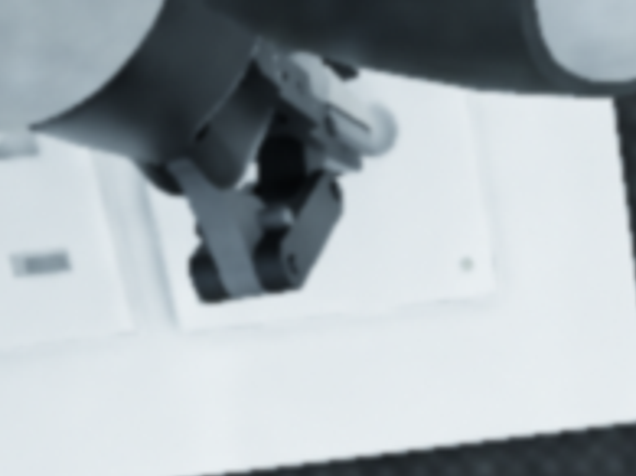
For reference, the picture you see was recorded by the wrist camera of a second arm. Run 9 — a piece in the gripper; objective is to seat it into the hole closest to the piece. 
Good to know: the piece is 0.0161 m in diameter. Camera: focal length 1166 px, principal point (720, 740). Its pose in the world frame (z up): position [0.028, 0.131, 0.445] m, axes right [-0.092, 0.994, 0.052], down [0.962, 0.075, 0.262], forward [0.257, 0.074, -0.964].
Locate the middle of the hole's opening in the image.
(370, 128)
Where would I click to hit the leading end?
(350, 125)
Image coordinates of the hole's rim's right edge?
(396, 128)
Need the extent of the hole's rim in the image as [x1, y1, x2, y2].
[344, 99, 396, 156]
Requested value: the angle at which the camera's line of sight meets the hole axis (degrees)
17 degrees
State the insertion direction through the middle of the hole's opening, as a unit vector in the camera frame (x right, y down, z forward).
[-0.05, -0.26, 0.96]
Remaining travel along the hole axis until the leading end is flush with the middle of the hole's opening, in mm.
Unclear at this size: probably 0 to 22 mm. A closer look would settle it.
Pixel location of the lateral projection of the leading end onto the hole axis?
(368, 125)
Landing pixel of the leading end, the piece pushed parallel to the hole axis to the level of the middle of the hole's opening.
(352, 127)
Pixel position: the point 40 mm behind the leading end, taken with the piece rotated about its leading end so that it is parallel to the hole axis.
(315, 92)
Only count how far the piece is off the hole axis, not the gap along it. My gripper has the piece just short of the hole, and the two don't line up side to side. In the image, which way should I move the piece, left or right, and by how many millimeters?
Right, 6 mm
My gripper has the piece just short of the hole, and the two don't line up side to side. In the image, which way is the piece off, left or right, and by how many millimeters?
Left, 6 mm
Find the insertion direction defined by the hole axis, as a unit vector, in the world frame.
[0.00, 0.00, -1.00]
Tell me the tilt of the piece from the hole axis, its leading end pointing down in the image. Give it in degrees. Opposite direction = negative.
0
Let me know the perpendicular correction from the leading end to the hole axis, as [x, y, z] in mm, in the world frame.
[-0.5, 5.8, 0.0]
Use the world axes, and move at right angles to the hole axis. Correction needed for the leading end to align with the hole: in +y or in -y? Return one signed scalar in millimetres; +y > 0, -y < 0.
6
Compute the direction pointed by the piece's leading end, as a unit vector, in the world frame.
[0.01, 0.01, -1.00]
